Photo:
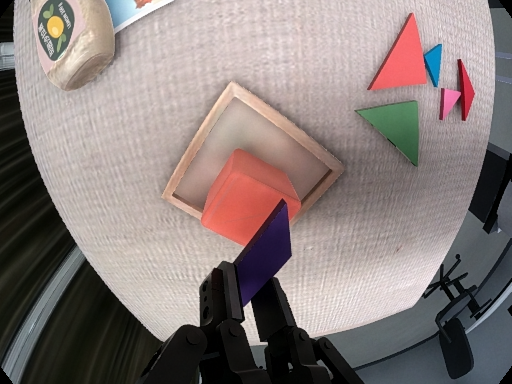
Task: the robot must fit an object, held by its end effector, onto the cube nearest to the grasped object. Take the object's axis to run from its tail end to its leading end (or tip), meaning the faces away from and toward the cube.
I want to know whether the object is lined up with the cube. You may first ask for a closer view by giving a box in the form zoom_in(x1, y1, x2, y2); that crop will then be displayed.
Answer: zoom_in(150, 140, 370, 360)
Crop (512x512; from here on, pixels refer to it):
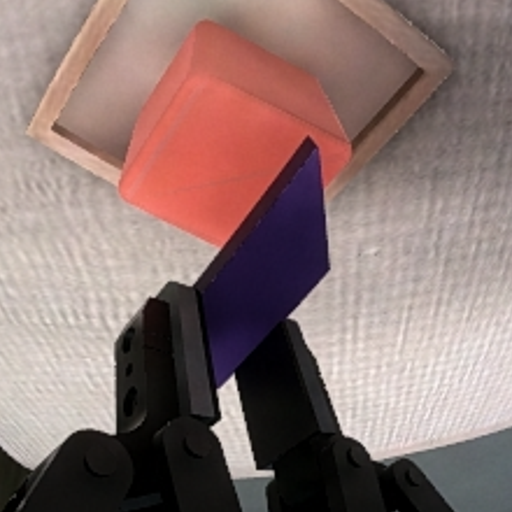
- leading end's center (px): (253, 276)
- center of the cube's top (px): (232, 179)
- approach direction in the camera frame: [-0.04, -0.48, 0.88]
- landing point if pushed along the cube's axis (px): (248, 199)
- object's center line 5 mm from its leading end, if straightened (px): (254, 291)
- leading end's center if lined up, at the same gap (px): (234, 256)
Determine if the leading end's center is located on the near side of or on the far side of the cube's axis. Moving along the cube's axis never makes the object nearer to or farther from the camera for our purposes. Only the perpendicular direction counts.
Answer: far side
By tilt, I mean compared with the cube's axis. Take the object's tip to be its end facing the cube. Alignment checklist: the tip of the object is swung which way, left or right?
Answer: left
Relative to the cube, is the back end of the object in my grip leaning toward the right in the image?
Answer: Yes
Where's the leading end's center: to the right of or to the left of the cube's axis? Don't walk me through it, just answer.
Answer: right
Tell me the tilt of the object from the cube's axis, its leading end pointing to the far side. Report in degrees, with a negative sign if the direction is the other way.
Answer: 3.7
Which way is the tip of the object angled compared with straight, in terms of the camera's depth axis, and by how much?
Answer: Away from the camera, 3.7°
